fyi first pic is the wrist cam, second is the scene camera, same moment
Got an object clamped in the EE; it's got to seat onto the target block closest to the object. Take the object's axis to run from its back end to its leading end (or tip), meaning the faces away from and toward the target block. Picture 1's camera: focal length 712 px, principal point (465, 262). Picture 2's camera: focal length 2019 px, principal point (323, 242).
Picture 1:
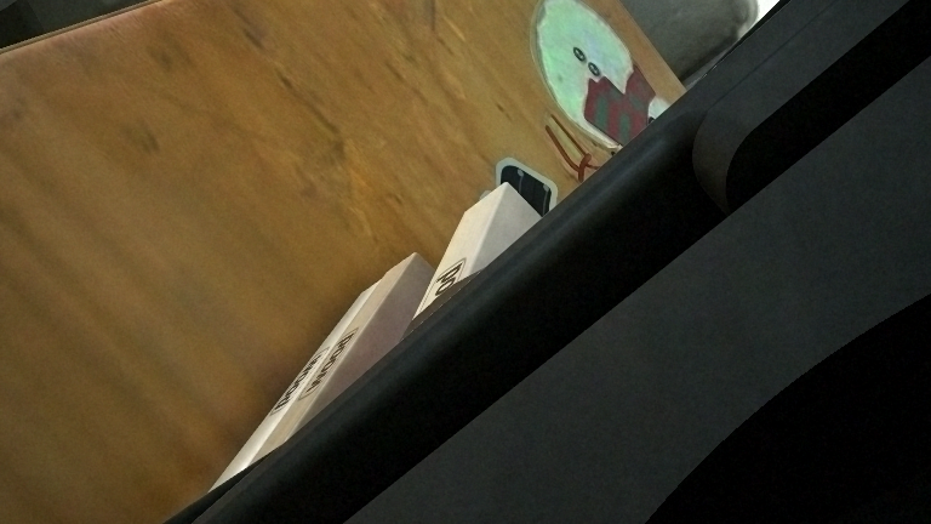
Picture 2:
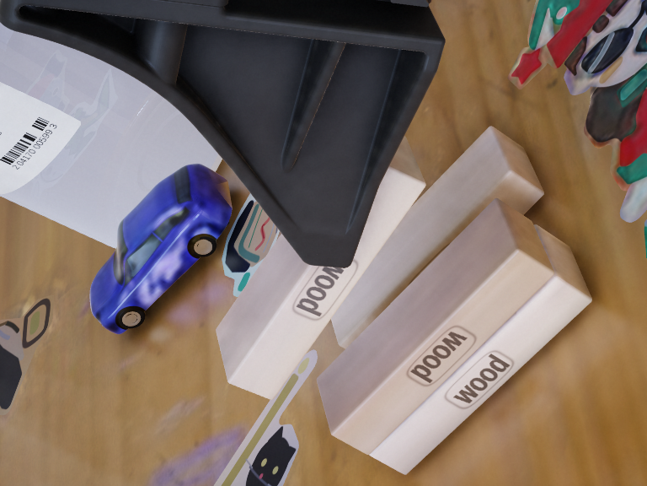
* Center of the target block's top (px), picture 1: (384, 388)
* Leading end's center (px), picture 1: (457, 354)
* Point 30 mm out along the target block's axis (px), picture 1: (466, 347)
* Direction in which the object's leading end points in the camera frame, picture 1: [-0.67, 0.47, 0.57]
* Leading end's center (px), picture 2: (339, 270)
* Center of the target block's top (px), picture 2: (412, 316)
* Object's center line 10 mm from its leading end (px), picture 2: (308, 256)
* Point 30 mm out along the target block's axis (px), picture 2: (330, 266)
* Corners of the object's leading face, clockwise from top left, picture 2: (407, 136), (428, 185), (272, 402), (258, 347)
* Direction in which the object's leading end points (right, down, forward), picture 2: [0.83, 0.36, 0.42]
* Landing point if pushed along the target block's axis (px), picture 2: (413, 315)
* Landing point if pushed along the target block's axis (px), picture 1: (384, 390)
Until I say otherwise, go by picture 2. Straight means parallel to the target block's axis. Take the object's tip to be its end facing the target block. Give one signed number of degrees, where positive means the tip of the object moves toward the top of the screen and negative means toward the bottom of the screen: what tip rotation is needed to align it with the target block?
-7
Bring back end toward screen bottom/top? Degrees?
Toward screen top, 7°
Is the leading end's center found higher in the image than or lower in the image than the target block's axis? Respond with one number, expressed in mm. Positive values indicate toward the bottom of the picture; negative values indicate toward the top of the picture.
-0.4
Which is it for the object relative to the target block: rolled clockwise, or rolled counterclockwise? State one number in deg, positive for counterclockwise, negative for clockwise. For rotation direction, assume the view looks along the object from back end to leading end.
+2
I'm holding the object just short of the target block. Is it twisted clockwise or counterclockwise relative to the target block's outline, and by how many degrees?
Counterclockwise, 2 degrees.
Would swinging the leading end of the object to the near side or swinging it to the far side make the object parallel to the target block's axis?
Far side
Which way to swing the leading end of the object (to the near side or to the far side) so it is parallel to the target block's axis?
Far side
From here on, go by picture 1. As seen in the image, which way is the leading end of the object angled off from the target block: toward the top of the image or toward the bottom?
bottom
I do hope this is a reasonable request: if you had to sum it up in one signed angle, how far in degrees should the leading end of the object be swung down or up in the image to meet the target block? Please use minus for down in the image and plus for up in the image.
+3°
